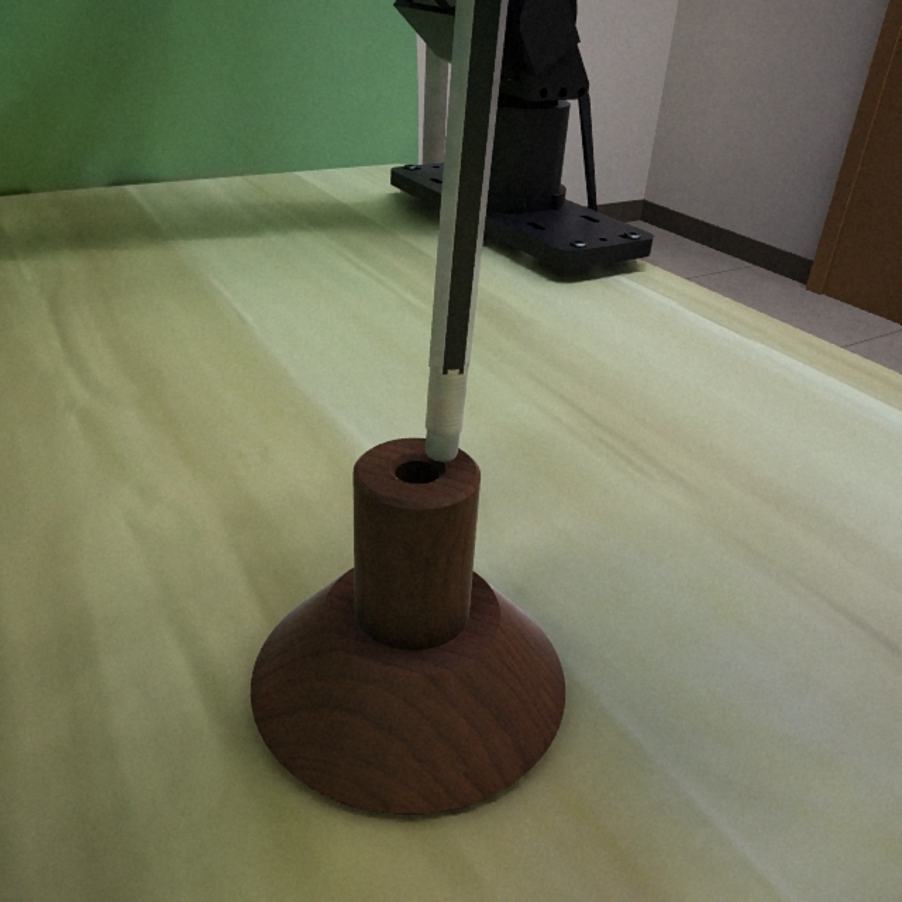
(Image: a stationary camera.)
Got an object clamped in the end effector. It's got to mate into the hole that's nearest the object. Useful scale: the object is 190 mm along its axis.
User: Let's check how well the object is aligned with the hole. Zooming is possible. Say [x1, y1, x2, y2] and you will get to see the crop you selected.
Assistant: [320, 340, 560, 580]
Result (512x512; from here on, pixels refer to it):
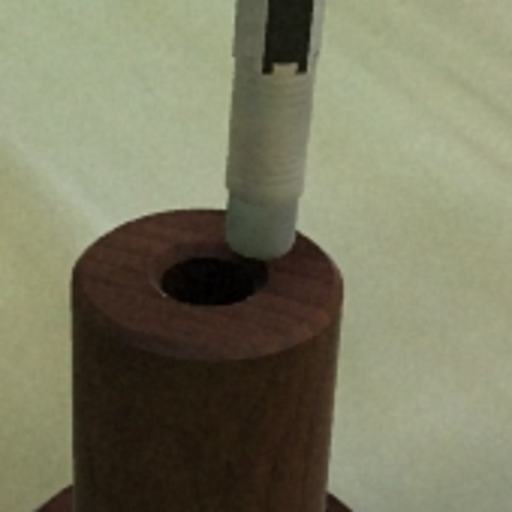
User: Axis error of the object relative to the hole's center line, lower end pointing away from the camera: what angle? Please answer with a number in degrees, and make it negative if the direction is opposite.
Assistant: 0.4
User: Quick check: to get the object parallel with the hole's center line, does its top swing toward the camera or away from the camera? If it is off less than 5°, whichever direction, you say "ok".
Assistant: ok
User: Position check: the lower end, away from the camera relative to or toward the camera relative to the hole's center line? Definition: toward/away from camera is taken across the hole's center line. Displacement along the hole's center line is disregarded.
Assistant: Away
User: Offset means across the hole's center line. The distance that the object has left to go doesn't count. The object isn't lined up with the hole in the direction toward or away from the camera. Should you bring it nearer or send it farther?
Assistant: Nearer
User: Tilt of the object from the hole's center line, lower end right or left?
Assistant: Left
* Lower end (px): (259, 244)
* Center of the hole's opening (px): (208, 272)
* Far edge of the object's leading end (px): (259, 226)
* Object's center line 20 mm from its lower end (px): (276, 55)
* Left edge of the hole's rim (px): (154, 270)
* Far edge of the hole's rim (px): (210, 244)
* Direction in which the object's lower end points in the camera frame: [-0.08, 0.85, 0.53]
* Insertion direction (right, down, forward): [-0.05, 0.85, 0.52]
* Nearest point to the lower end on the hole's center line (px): (209, 248)
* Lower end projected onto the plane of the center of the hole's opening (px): (257, 268)
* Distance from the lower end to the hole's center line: 0.48 cm
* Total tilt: 1.8°
